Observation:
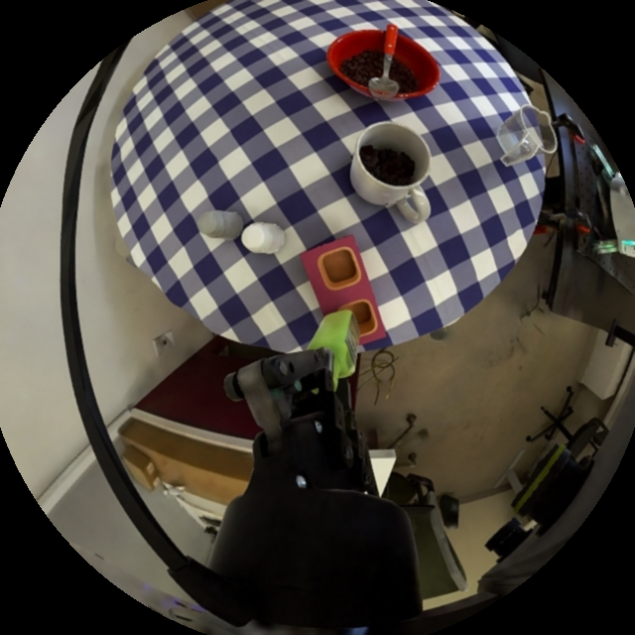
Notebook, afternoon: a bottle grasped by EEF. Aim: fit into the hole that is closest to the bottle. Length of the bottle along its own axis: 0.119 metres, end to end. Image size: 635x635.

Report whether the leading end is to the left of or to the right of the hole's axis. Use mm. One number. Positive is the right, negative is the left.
-19.9

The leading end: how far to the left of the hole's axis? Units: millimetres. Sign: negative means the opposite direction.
19.9

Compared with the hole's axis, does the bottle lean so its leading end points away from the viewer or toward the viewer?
toward

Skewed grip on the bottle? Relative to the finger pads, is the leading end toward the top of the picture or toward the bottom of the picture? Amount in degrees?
1 deg down
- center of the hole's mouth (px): (357, 319)
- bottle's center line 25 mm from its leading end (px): (339, 335)
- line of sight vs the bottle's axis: 25 deg
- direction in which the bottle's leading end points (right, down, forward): [0.23, -0.37, 0.90]

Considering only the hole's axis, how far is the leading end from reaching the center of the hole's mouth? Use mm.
Can't tell exactly at this size: roughly 0 to 26 mm. A closer look would settle it.
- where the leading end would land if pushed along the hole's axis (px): (342, 323)
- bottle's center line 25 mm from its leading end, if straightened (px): (342, 334)
